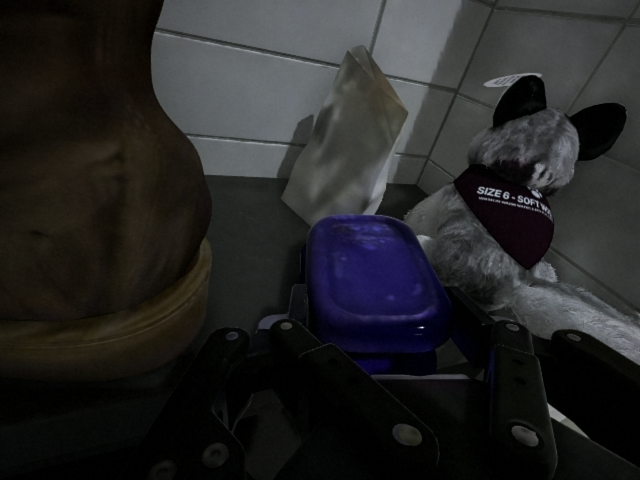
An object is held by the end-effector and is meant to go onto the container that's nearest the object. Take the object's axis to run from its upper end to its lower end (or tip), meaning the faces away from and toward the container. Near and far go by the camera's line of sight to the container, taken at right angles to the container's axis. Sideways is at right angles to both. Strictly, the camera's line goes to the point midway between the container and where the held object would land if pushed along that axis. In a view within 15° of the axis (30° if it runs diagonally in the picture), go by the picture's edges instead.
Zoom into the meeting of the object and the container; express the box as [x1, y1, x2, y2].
[220, 150, 500, 430]
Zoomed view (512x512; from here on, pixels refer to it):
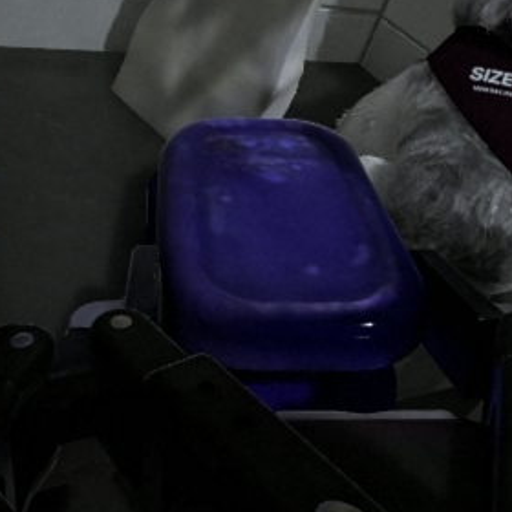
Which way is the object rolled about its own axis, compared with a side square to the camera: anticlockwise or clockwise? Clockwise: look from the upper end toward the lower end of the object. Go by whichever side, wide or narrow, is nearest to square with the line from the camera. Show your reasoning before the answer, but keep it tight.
Across its lower end, its midline runs from (155, 222) to (385, 223)
Square to the camera, that would run from (159, 206) to (390, 241)
So it's rolled about 13° anticlockwise
Final answer: anticlockwise
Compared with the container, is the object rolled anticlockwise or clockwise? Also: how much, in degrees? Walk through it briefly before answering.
Across its lower end, its midline runs from (155, 222) to (385, 223)
Matched to the container, that would run from (155, 224) to (384, 222)
So it's rolled about 1° clockwise
Final answer: clockwise, 1 degree
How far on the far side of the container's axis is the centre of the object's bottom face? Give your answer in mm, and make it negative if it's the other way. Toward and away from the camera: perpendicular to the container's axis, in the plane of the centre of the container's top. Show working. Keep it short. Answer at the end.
Lower end at (271, 223), container at (257, 266)
Gap along the axis ≈ 14.8 mm
Pushed straight on, it lands at (257, 256)
Its miss has a component of 9.5 px further from the camera
Scale that way ≈ 2.06 px/mm
Offset = 9.5 / 2.06 = 4.6 mm
Final answer: +4.6
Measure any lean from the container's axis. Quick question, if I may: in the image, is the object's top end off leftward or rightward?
It is off 12° leftward.
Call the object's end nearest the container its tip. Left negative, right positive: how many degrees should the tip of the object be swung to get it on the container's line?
-12°
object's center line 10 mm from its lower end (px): (274, 197)
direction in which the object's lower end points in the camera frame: [-0.02, 0.84, 0.54]
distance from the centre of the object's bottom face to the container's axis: 4.8 mm
